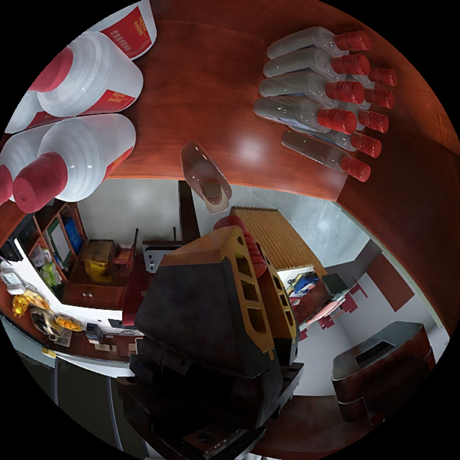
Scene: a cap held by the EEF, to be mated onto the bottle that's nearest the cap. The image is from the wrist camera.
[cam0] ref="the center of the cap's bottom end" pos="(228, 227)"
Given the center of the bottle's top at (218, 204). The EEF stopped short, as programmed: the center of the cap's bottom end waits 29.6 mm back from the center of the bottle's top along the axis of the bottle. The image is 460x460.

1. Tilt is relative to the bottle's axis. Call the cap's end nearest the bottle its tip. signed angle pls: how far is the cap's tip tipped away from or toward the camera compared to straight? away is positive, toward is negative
-8°
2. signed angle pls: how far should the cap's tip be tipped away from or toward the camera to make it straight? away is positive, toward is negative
+8°
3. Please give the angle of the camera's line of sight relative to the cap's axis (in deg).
49°
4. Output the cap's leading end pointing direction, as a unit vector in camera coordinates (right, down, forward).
[-0.29, -0.71, 0.64]
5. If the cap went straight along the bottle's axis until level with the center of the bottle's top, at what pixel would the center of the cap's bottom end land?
(218, 204)
